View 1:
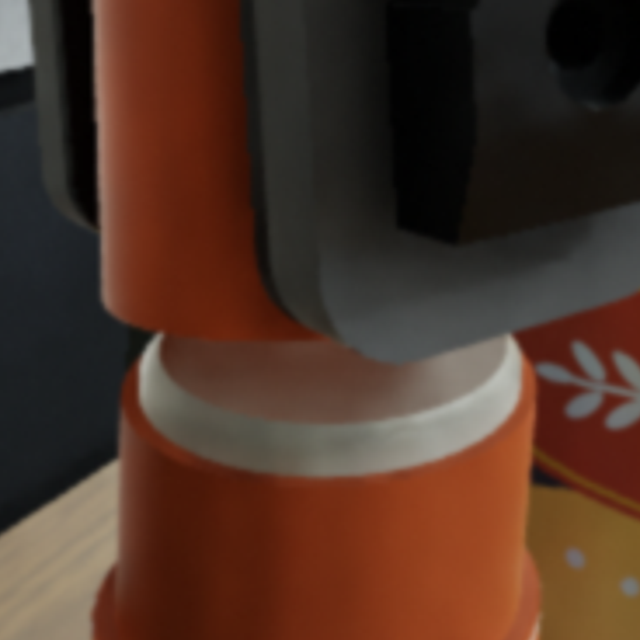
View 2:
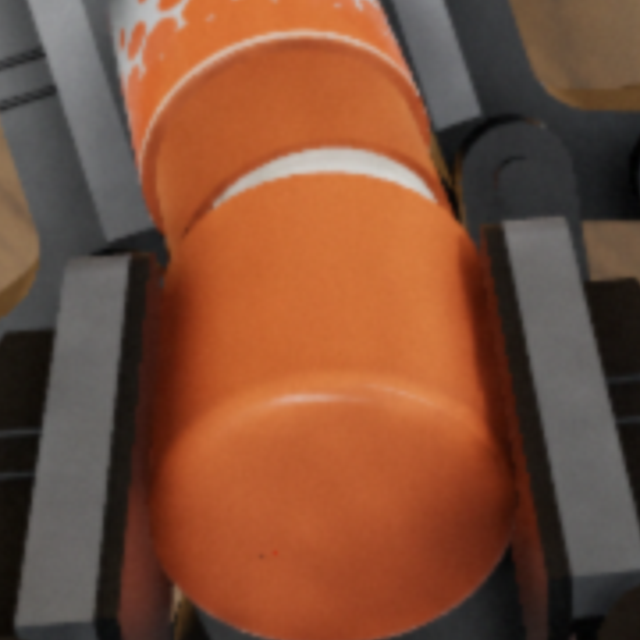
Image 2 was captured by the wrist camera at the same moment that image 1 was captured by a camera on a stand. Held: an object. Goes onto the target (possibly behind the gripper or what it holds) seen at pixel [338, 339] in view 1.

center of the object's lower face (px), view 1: [342, 275]
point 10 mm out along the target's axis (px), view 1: [347, 183]
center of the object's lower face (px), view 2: [325, 301]
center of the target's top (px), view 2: [324, 275]
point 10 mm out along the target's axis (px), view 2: [350, 352]
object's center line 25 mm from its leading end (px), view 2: [334, 531]
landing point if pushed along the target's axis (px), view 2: [316, 273]
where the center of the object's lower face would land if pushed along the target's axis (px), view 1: [339, 333]

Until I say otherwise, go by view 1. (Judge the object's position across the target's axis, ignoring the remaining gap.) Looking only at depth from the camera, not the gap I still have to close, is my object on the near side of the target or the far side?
It's on the far side.

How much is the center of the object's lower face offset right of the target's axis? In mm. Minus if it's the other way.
0

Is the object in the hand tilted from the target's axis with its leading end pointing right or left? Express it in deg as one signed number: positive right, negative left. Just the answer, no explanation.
5

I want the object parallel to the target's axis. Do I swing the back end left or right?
right

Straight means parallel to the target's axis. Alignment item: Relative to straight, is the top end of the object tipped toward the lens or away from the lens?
The top end is tipped 9° away from the lens.

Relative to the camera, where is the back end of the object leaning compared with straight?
Away from the camera

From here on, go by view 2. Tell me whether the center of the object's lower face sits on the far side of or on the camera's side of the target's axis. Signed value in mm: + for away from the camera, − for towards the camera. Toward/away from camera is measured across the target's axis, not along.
-1
